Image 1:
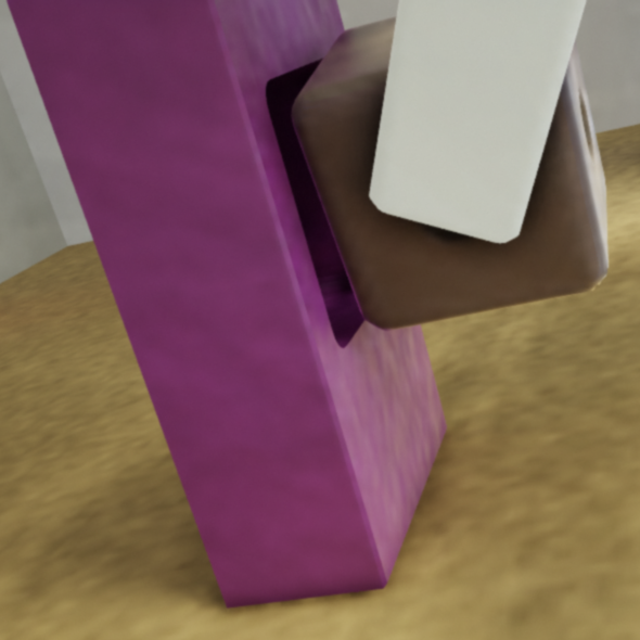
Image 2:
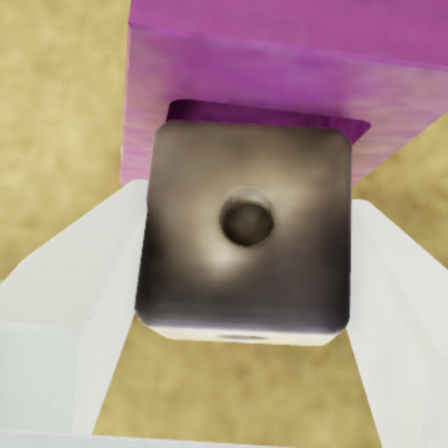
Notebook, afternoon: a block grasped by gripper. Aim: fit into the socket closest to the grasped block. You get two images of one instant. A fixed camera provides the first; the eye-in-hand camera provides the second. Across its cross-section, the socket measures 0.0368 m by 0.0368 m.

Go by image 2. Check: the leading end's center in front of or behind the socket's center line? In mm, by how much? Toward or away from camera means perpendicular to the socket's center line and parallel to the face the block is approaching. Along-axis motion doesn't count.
1.9 mm in front
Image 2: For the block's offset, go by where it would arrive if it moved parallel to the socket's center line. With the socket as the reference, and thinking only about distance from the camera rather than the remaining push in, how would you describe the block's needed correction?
Further from the camera
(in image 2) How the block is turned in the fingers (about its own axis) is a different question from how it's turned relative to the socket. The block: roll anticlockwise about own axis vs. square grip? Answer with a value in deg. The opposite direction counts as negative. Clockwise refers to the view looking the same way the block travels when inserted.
3.9
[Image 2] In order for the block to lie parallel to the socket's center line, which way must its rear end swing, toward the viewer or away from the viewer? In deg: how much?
0.7° away
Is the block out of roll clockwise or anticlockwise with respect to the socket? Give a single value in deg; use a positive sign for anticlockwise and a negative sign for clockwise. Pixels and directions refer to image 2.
10.7
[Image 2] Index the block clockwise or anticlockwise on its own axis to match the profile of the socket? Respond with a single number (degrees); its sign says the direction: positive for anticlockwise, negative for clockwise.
-10.7
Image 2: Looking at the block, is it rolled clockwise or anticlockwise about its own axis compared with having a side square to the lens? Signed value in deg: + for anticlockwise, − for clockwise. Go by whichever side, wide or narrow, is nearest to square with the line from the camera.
1.7
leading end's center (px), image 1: (348, 180)
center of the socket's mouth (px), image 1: (336, 195)
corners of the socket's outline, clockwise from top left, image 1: (260, 83), (334, 53), (393, 278), (339, 355)
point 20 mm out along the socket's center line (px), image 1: (468, 167)
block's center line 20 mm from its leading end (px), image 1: (481, 150)
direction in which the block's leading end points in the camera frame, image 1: [-0.96, 0.17, 0.23]
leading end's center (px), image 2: (255, 148)
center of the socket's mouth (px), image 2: (257, 139)
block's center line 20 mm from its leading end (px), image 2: (248, 252)
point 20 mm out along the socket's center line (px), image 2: (251, 241)
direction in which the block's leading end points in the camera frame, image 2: [0.04, -0.93, 0.37]
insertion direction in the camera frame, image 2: [0.05, -0.93, 0.36]
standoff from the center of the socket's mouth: 2.5 mm
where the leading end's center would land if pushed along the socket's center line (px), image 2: (255, 136)
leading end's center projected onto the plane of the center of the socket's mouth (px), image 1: (332, 184)
